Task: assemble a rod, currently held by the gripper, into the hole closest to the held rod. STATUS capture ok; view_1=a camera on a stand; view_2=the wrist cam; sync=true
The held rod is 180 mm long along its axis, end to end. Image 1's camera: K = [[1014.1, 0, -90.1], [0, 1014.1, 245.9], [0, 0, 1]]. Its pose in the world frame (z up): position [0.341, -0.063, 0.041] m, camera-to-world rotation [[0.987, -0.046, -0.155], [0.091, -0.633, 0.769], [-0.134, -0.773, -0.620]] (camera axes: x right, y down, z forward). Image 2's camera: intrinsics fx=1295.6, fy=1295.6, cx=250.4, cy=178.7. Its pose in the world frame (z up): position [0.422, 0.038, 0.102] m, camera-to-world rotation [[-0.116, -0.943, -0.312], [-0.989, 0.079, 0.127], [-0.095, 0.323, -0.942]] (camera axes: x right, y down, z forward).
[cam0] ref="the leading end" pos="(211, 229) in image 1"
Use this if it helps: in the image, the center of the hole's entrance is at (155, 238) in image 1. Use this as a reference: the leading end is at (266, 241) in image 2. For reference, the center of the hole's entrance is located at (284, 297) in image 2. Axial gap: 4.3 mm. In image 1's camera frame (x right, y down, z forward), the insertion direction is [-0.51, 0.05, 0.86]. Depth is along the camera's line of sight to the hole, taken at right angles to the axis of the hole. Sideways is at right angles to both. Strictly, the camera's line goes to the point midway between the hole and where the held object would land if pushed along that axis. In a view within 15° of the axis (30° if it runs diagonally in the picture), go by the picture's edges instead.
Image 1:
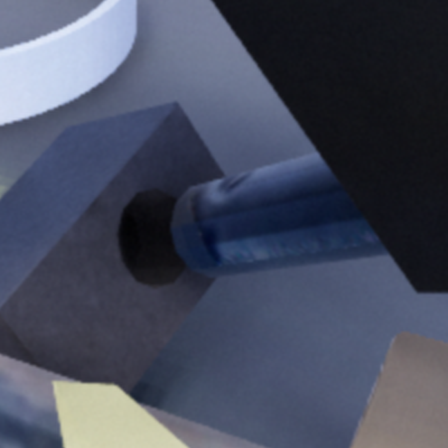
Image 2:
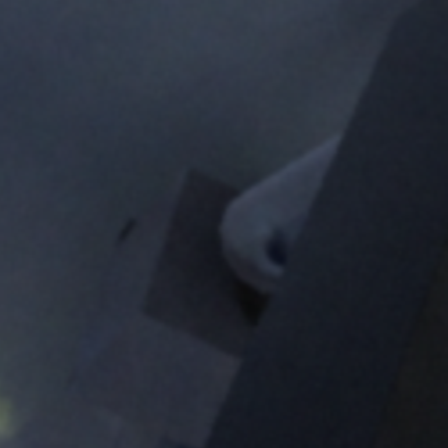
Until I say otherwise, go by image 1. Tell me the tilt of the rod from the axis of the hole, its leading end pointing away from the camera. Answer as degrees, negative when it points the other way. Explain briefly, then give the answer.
If it were straight, the rod would be seen about 47° from end-on
It's seen about 37° from end-on
Its rear end leans 47 - 37 = 10° towards the camera, so its leading end points away from the camera
=> 10
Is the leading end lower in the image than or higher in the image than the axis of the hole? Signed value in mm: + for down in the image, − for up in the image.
-0.6
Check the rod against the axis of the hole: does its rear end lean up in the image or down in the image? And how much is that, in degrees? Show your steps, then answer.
Leading end at (211, 229)
20 mm back along its center line: (306, 210)
If it were straight, that would be at (327, 220)
The difference has a component of 11.1 px up in the image
At about 7.67 px/mm, that's 11.1 / 7.67 = 1.4 mm
Its rear end leans asin(1.4 / 20) = 4° that way, so its leading end points down in the image
=> Up, 4°
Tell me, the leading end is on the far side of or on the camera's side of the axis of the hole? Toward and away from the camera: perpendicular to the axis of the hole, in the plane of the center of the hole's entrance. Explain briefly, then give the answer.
Image 1: leading end at (211, 229), hole at (155, 238)
Image 2: leading end at (266, 241), hole at (284, 297)
Let g be the gap along the axis, d the offset away from image 1's camera, and s the offset downward in image 1
s ≈ -0.6 mm
In image 1 it looks 8.0 mm out along the axis: 0.7 g + 0.72 d = 8.0
In image 2 it looks -7.0 mm across the axis (down is positive): -0.99 d + 0.15 s = -7.0
Solving: g = 4.2 mm, d = 7.0 mm
=> Far side
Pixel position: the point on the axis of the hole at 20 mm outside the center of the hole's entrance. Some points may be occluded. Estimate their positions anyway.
(264, 229)
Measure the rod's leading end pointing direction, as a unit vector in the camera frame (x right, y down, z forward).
[-0.34, 0.11, 0.93]
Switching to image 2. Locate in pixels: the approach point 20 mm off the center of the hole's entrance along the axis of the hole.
(362, 229)
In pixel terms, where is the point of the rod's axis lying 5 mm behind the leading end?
(286, 230)
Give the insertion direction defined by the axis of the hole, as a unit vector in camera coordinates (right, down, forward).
[-0.46, 0.48, 0.75]
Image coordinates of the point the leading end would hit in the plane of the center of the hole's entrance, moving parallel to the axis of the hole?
(251, 255)
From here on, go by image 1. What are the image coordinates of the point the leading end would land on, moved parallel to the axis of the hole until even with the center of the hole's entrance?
(189, 231)
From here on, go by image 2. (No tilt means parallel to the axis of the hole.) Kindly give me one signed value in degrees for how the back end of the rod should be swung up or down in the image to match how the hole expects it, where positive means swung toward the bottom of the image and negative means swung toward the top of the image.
-9°
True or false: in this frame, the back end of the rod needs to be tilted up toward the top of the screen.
True
